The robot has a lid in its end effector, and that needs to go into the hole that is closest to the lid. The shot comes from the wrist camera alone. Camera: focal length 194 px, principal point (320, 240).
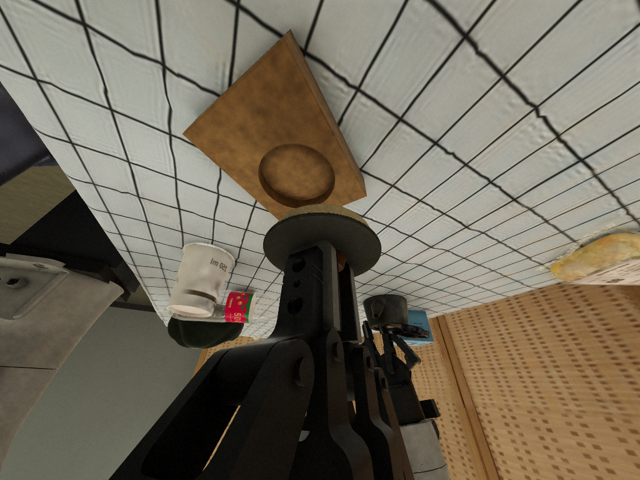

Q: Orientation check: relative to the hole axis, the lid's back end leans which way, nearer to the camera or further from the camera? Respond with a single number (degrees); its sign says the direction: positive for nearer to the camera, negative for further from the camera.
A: 1
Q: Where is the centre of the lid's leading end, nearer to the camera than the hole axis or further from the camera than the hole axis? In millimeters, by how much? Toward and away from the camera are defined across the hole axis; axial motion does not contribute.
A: Nearer, 15.0 mm
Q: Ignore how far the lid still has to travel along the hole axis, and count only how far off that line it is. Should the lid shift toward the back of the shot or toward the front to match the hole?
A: Toward the back
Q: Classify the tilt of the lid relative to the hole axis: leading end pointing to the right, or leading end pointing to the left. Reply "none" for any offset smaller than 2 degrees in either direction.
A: none
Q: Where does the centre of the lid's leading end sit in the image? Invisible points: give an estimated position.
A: (322, 239)
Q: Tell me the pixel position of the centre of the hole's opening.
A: (297, 181)
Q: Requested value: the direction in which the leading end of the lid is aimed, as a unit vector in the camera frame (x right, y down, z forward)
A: [0.05, -0.79, 0.61]
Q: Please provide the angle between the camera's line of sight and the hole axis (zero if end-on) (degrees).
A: 38 degrees
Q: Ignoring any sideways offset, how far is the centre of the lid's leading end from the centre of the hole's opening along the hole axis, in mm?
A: 67.2 mm
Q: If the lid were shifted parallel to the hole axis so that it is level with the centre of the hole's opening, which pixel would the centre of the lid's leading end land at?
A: (324, 168)
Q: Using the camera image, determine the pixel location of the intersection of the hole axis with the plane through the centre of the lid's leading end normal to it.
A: (285, 250)
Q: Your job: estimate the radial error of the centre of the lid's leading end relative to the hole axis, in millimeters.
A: 25.3 mm
